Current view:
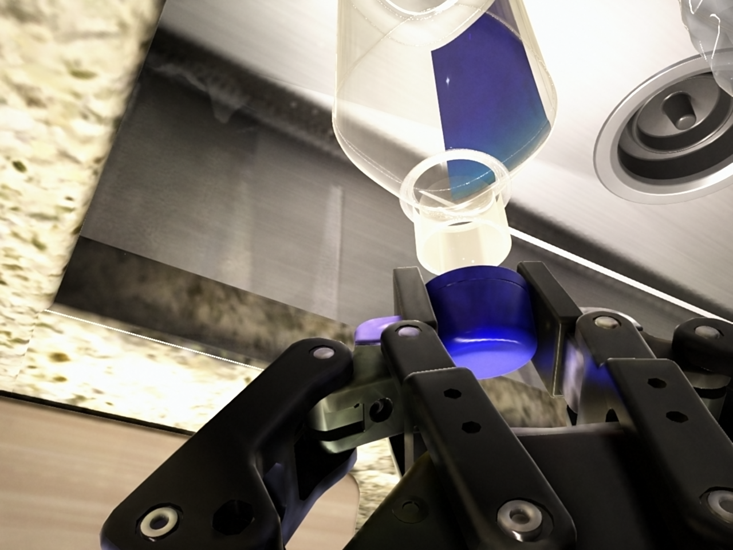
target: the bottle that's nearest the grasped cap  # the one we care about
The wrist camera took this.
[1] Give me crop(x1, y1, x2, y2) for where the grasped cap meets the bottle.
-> crop(370, 190, 580, 400)
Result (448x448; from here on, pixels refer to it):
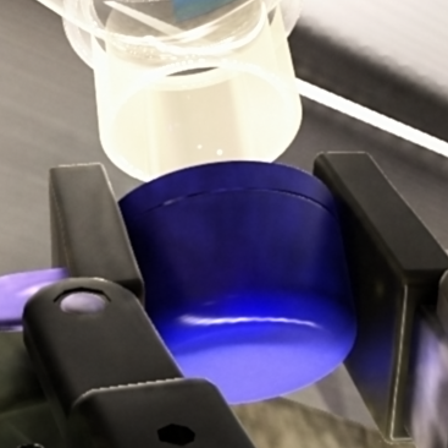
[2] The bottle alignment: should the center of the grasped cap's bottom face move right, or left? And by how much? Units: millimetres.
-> left, 0.2 mm
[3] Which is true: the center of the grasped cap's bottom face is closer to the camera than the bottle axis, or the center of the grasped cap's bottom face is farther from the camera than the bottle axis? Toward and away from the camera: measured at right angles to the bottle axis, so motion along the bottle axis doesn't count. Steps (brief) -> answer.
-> Leading end at [215, 223], bottle at [199, 125]
Gap along the axis ≈ 7.9 mm
Pushed straight on, it lands at [208, 174]
Its miss has a component of 50.0 px farther from the camera
Scale that way ≈ 4.86 px/mm
Offset = 50.0 / 4.86 = 10.3 mm
Answer: farther
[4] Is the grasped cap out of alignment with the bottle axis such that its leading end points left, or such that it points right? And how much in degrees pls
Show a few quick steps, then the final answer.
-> Leading end at [215, 223]
10 mm back along its center line: [227, 292]
If it were straight, that would be at [225, 288]
The difference has a component of 1.3 px right
At about 8.19 px/mm, that's 1.3 / 8.19 = 0.2 mm
Its back end leans asin(0.2 / 10) = 1° that way, so its leading end points left
Answer: left, 1°
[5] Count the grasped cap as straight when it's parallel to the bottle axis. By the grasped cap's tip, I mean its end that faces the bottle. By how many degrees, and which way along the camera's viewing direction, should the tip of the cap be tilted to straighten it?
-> 6° away from the camera
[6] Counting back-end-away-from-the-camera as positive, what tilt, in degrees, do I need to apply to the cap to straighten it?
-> -6 degrees
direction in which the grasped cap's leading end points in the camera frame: [-0.05, -0.84, 0.54]
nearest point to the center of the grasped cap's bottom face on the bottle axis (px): [207, 175]
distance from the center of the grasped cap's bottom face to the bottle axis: 10.3 mm
